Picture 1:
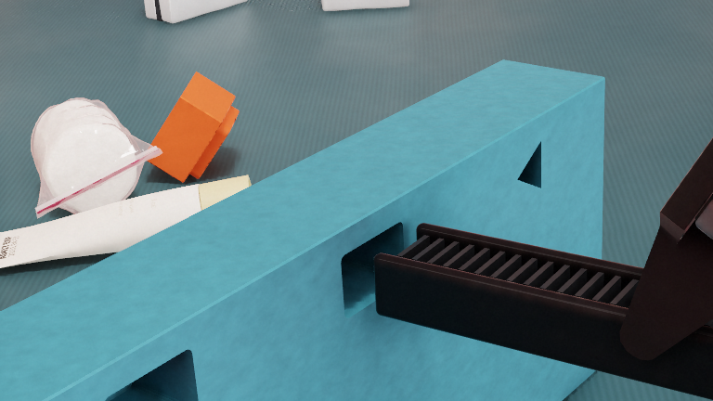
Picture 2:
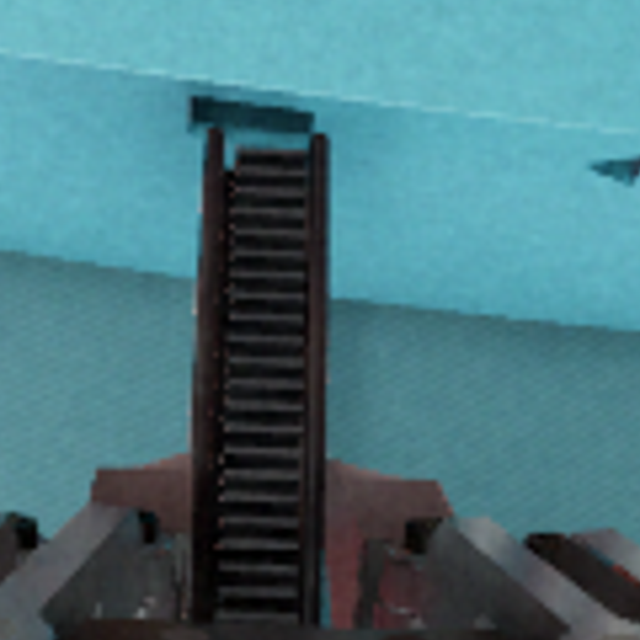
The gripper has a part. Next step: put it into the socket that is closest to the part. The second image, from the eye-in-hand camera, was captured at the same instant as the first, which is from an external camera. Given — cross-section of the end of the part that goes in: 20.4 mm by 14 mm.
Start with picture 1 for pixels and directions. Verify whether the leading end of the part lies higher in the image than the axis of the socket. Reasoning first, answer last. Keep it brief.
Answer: Leading end at (397, 267), socket at (374, 269)
Gap along the axis ≈ 4.0 mm
Pushed straight in, it lands at (382, 262)
Its miss has a component of 9.0 px toward the top of the picture
Scale that way ≈ 4.7 px/mm
Offset = 9.0 / 4.7 = 1.9 mm
So: yes
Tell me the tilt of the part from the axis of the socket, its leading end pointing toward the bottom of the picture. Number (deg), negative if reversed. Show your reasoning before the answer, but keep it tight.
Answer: Leading end at (397, 267)
50 mm back along its center line: (620, 318)
If it were straight, that would be at (608, 330)
The difference has a component of 15.0 px toward the top of the picture
At about 5.25 px/mm, that's 15.0 / 5.25 = 2.9 mm
Its rear end leans asin(2.9 / 50) = 3° that way, so its leading end points toward the bottom of the picture
So: 3
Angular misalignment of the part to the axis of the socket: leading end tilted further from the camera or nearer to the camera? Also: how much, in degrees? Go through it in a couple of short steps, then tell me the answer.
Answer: Leading end at (397, 267)
50 mm back along its center line: (620, 318)
If it were straight, that would be at (608, 330)
The difference has a component of 8.9 px further from the camera
At about 2.18 px/mm, that's 8.9 / 2.18 = 4.1 mm
Its rear end leans asin(4.1 / 50) = 5° that way, so its leading end points nearer to the camera
So: 5° nearer
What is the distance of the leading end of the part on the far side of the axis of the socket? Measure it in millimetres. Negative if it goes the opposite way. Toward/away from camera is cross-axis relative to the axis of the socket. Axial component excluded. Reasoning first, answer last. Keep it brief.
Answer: Picture 1: leading end at (397, 267), socket at (374, 269)
Picture 2: leading end at (265, 146), socket at (250, 124)
Let g be the gap along the axis, d the offset away from picture 1's camera, and s the offset downward in picture 1
s ≈ -1.9 mm
In picture 1 it looks 4.6 mm out along the axis: 0.82 g + 0.57 d = 4.6
In picture 2 it looks 3.0 mm across the axis (right is positive): 0.85 d - 0.53 s = 3.0
Solving: g = 4.0 mm, d = 2.3 mm
So: 2.3
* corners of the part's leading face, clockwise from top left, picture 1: (370, 255), (421, 219), (422, 278), (373, 316)
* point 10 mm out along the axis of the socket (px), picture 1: (412, 281)
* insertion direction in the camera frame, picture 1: [-0.78, -0.21, 0.59]
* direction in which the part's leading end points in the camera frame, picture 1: [-0.84, -0.17, 0.52]
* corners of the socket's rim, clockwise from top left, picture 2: (188, 95), (316, 111), (309, 151), (187, 135)
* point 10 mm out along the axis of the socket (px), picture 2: (242, 177)
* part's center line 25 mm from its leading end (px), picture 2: (261, 285)
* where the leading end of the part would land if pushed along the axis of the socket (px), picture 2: (268, 125)
